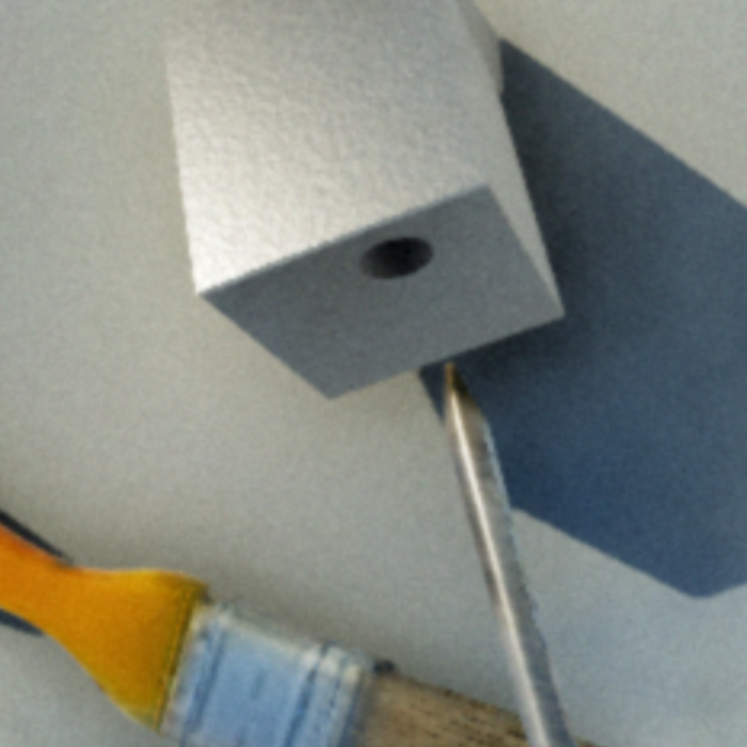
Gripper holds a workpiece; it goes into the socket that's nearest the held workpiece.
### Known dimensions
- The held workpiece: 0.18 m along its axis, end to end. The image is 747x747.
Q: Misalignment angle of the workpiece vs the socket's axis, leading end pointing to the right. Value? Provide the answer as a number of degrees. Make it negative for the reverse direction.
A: +1

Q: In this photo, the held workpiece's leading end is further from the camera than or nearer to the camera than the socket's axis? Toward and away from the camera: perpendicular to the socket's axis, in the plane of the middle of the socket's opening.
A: nearer
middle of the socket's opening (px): (396, 258)
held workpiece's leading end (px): (449, 364)
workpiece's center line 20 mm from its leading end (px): (492, 534)
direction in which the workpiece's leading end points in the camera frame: [-0.27, -0.92, 0.30]
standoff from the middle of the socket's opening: 16.3 mm
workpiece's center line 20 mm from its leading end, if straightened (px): (494, 533)
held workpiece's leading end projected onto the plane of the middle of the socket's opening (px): (418, 240)
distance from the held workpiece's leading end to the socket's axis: 4.3 mm
